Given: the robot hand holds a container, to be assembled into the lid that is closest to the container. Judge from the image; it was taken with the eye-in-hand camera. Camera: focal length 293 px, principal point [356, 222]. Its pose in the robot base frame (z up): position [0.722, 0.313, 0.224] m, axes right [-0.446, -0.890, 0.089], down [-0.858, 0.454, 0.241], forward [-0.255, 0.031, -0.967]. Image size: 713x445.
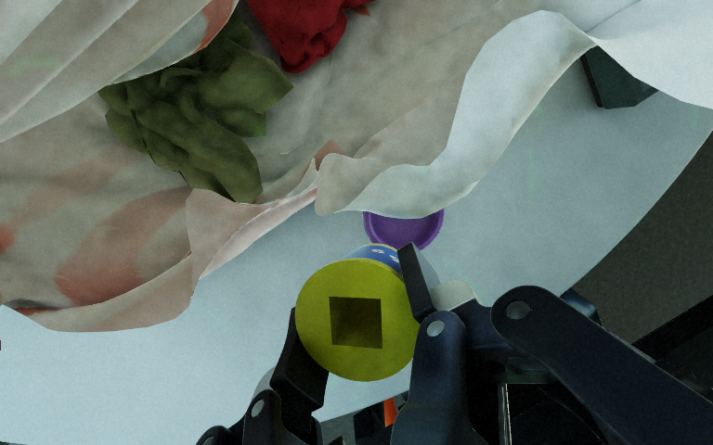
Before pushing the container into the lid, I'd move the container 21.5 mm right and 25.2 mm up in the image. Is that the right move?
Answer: No. Swing the container's back end 17 degrees right and 3 degrees down in the image, pivoting on its leading end. Then make that move, and slide it straight in.
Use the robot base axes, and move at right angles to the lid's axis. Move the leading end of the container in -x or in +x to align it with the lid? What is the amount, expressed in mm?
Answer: +x, 12.9 mm
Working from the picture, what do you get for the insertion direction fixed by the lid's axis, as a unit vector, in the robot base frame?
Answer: [0.00, 0.00, -1.00]
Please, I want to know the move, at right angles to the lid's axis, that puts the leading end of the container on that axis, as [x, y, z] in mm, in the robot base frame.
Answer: [12.9, -30.5, 0.0]
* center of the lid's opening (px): [404, 216]
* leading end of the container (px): [377, 278]
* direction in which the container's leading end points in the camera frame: [0.21, -0.19, 0.96]
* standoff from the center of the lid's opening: 32.5 mm
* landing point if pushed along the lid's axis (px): [369, 256]
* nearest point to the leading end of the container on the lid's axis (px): [420, 230]
